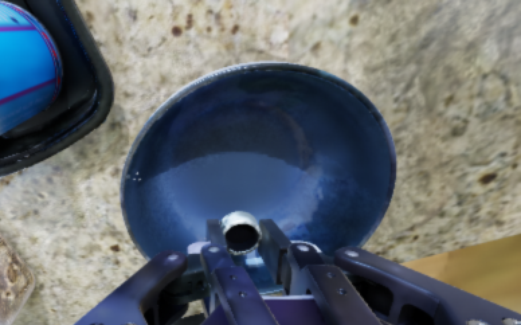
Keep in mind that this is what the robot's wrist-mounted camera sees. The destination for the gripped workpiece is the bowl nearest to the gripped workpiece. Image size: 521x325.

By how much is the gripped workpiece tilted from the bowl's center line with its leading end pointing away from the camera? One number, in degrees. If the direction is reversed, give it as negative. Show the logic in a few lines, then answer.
Leading end at (237, 228)
10 mm back along its center line: (240, 237)
If it were straight, that would be at (239, 238)
The difference has a component of 1.0 px nearer to the camera
At about 1.35 px/mm, that's 1.0 / 1.35 = 0.7 mm
Its rear end leans asin(0.7 / 10) = 4° that way, so its leading end points further from the camera
Answer: 4
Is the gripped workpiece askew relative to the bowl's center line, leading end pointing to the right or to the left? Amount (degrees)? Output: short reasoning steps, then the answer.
Leading end at (237, 228)
10 mm back along its center line: (240, 237)
If it were straight, that would be at (239, 238)
The difference has a component of 1.2 px to the right
At about 1.78 px/mm, that's 1.2 / 1.78 = 0.7 mm
Its rear end leans asin(0.7 / 10) = 4° that way, so its leading end points to the left
Answer: left, 4°
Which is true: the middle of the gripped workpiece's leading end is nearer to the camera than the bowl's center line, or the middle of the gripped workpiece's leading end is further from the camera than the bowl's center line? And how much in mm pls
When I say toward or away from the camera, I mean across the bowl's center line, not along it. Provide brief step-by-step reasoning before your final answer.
Leading end at (237, 228), bowl at (250, 211)
Gap along the axis ≈ 23.3 mm
Pushed straight in, it lands at (233, 207)
Its miss has a component of 8.0 px nearer to the camera
Scale that way ≈ 1.23 px/mm
Offset = 8.0 / 1.23 = 6.5 mm
Answer: nearer, 6.5 mm
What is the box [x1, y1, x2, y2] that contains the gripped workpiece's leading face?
[217, 211, 257, 244]
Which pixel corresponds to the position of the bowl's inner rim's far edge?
(269, 293)
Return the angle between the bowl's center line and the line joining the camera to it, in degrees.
35°
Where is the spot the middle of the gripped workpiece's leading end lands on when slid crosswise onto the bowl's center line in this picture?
(256, 232)
